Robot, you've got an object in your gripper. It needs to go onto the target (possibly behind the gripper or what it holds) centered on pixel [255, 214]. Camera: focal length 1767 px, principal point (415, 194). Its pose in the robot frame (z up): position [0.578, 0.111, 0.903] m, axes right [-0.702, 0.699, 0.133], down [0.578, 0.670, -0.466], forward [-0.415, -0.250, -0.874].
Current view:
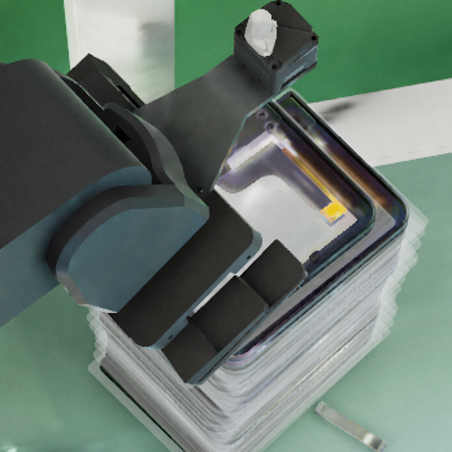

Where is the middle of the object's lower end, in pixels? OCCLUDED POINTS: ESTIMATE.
(223, 229)
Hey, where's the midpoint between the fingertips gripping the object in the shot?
(200, 242)
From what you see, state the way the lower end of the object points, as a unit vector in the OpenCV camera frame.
[-0.15, 0.47, 0.87]
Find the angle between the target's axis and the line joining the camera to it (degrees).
27°
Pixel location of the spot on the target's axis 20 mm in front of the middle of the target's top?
(257, 194)
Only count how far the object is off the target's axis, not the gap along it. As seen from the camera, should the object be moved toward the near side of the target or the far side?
far
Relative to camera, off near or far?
Near
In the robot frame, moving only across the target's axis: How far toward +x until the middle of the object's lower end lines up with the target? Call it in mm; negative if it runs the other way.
-21.1
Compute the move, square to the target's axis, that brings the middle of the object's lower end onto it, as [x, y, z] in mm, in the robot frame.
[-21.1, -0.3, 0.0]
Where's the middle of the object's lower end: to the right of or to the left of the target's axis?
Left
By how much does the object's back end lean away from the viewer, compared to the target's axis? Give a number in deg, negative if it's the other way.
0
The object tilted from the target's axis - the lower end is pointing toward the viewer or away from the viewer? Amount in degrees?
0°
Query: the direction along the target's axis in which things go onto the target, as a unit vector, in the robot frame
[0.00, 0.00, -1.00]
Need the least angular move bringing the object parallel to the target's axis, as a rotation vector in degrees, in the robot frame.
[1, 1, 0]
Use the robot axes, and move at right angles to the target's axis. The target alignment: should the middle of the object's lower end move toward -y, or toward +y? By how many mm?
-y, 0.3 mm
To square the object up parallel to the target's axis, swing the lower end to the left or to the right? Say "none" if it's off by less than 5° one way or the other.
none
